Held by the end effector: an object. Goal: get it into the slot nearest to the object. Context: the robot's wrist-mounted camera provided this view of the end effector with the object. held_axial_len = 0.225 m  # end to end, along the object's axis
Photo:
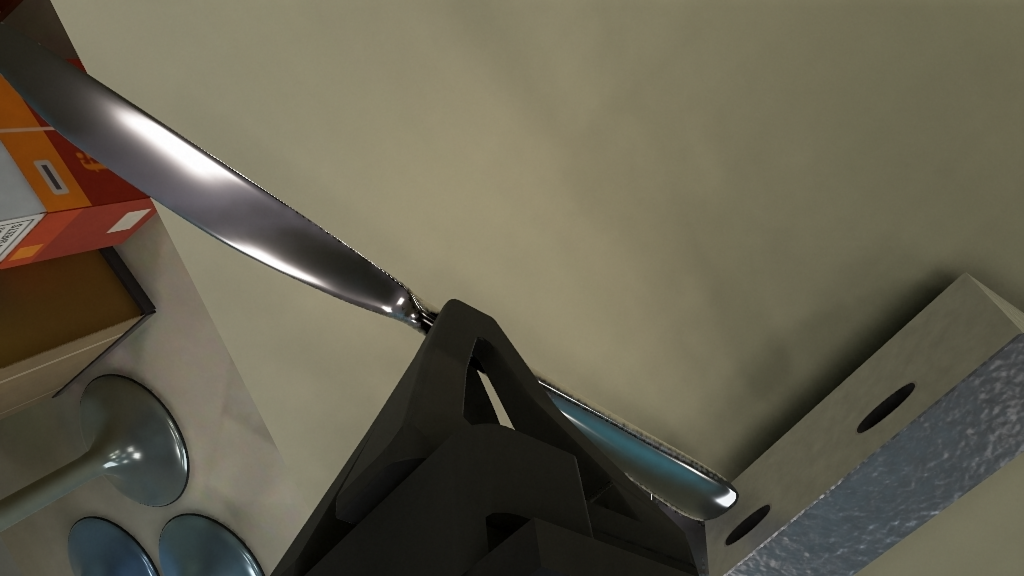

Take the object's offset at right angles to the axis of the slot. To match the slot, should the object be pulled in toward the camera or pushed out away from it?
Pulled in

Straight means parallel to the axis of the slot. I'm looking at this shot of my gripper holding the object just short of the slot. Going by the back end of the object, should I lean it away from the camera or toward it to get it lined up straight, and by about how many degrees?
Away from the camera, 12°
